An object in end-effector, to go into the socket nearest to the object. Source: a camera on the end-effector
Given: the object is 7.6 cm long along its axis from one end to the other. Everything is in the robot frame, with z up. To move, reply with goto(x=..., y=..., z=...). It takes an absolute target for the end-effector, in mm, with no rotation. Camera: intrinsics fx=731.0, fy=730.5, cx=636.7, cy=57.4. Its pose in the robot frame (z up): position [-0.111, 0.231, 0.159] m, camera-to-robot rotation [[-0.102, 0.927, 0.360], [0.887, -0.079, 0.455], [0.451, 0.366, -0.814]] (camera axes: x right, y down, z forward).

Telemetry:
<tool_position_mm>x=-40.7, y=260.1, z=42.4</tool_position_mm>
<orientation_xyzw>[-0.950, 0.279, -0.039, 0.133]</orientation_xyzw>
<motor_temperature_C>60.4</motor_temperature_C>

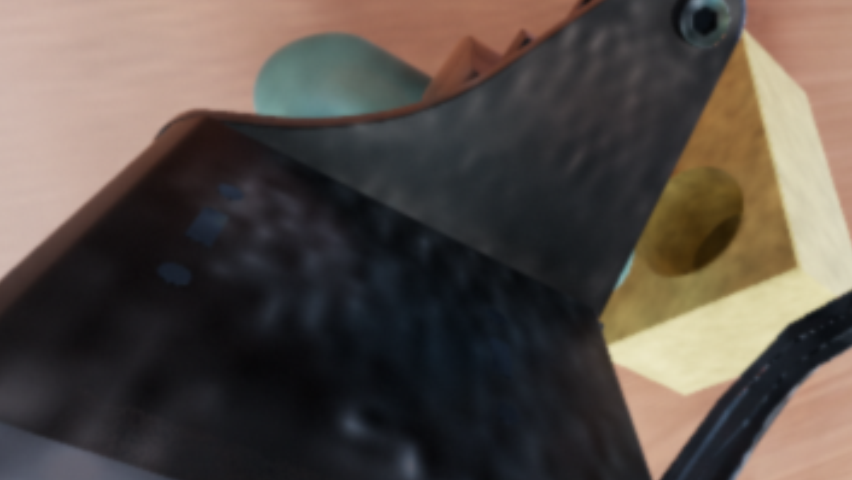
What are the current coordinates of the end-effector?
x=-40.7, y=260.1, z=42.4

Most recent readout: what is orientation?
[-0.950, 0.279, -0.039, 0.133]

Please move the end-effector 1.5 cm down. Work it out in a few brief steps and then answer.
Now at x=-40.7, y=260.1, z=42.4
Move by x=0.0, y=0.0, z=-15.0
x: -40.7 + 0.0 = -40.7
y: 260.1 + 0.0 = 260.1
z: 42.4 - 15.0 = 27.4
So: goto(x=-40.7, y=260.1, z=27.4)

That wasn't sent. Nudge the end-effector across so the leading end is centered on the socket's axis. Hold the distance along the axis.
goto(x=-52.2, y=269.8, z=37.9)
